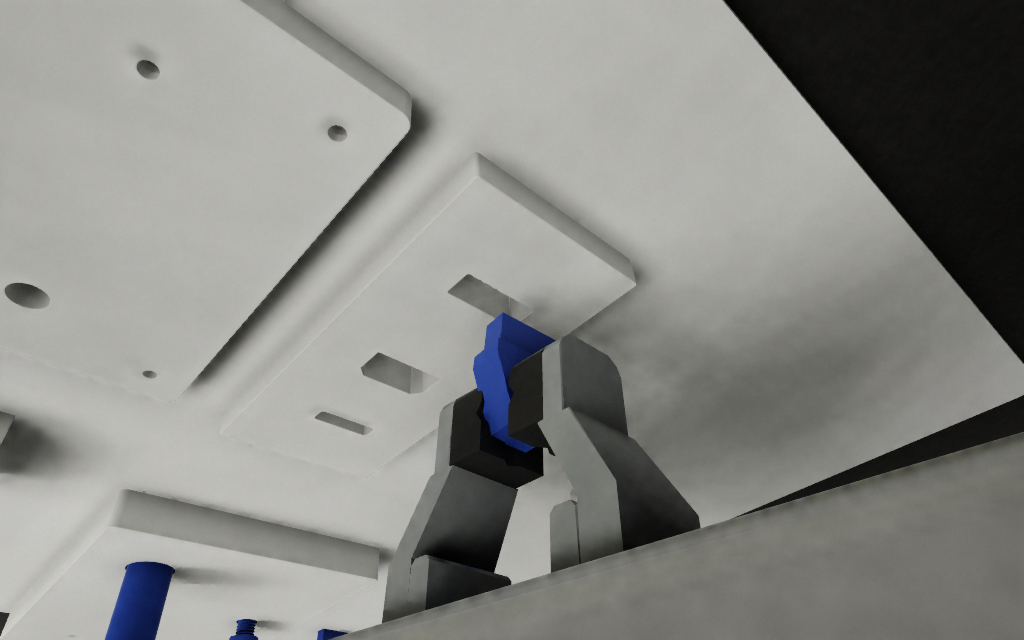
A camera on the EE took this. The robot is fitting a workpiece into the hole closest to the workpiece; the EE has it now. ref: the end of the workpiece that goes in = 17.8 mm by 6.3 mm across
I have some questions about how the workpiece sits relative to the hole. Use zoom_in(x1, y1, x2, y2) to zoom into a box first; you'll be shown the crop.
zoom_in(370, 170, 620, 420)
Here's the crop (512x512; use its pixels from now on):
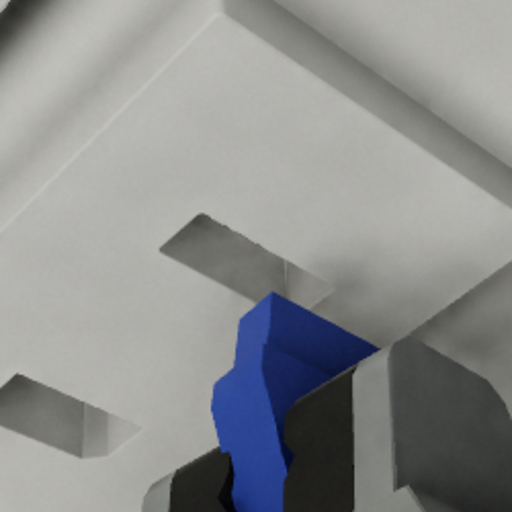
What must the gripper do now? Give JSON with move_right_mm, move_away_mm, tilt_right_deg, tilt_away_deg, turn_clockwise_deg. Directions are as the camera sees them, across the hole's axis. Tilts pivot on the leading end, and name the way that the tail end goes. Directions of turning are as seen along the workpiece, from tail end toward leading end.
{"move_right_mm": -7.3, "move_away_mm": -1.0, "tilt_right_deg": 8, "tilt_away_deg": 0, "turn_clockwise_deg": 6}
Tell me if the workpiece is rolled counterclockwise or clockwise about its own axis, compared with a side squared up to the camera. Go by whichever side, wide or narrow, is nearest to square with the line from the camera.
clockwise
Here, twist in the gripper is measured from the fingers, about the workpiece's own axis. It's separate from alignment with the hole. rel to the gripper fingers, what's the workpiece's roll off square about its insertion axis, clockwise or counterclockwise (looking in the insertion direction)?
counterclockwise
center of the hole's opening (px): (248, 270)
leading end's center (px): (320, 339)
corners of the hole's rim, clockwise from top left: (157, 251), (200, 212), (335, 288), (291, 322)
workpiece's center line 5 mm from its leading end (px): (318, 375)
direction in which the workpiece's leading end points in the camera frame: [0.06, -0.76, 0.65]
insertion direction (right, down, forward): [-0.08, -0.75, 0.65]
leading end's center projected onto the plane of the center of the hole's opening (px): (311, 269)
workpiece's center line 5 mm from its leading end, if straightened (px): (324, 375)
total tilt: 8 degrees
